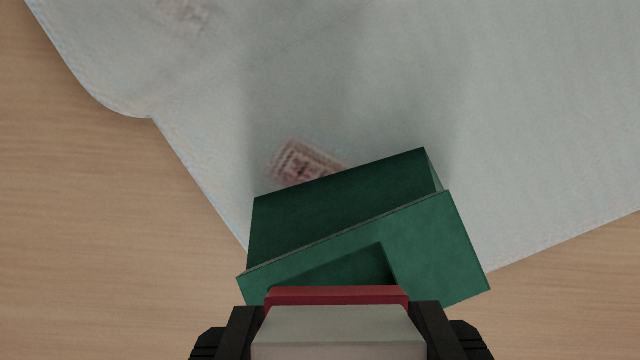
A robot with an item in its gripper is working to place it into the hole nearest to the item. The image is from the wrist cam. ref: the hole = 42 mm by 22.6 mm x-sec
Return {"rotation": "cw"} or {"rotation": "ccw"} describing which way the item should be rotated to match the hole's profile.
{"rotation": "ccw"}

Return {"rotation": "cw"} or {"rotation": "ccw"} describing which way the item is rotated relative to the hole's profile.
{"rotation": "cw"}

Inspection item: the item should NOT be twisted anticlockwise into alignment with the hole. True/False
False

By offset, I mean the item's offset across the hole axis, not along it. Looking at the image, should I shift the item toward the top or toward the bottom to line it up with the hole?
Shift it toward the top of the image.

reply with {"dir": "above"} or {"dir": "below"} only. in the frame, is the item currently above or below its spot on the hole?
{"dir": "below"}

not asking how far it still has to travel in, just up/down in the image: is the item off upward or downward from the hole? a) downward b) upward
a
